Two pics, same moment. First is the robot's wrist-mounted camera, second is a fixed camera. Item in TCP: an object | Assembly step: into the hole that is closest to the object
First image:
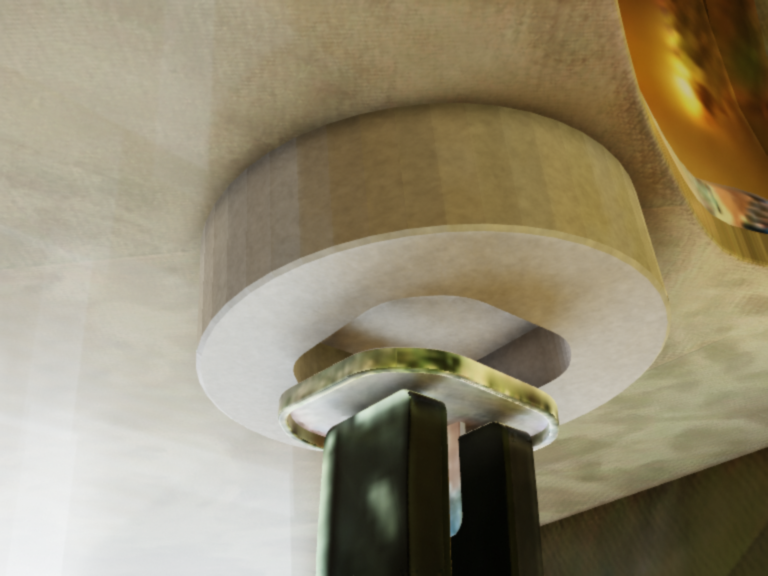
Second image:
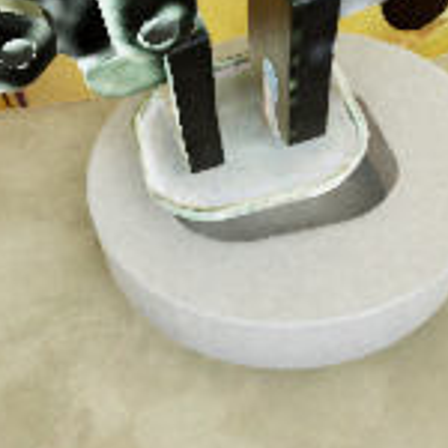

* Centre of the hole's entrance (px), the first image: (434, 368)
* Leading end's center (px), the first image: (419, 408)
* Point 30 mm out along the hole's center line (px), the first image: (457, 548)
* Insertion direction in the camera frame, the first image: [-0.08, -0.84, 0.54]
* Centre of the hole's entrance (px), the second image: (267, 158)
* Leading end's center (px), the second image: (240, 135)
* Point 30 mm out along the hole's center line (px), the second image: (271, 52)
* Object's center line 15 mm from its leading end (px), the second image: (236, 89)
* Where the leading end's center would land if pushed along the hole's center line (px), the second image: (240, 162)
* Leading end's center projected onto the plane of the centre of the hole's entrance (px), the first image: (413, 358)
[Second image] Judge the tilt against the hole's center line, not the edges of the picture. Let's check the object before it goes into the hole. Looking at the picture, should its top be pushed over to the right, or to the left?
Right
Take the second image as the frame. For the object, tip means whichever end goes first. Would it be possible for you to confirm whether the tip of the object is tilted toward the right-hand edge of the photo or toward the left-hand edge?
It is tilted toward the right-hand edge.
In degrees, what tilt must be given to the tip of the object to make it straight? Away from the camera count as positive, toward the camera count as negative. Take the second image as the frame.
-5°
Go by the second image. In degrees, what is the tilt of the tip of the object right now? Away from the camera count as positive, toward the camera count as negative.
+5°
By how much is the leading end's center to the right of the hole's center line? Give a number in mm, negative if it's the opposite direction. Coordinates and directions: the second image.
-5.2
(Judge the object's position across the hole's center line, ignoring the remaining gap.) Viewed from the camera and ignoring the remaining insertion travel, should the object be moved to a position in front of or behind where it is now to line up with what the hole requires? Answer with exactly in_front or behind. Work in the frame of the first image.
behind
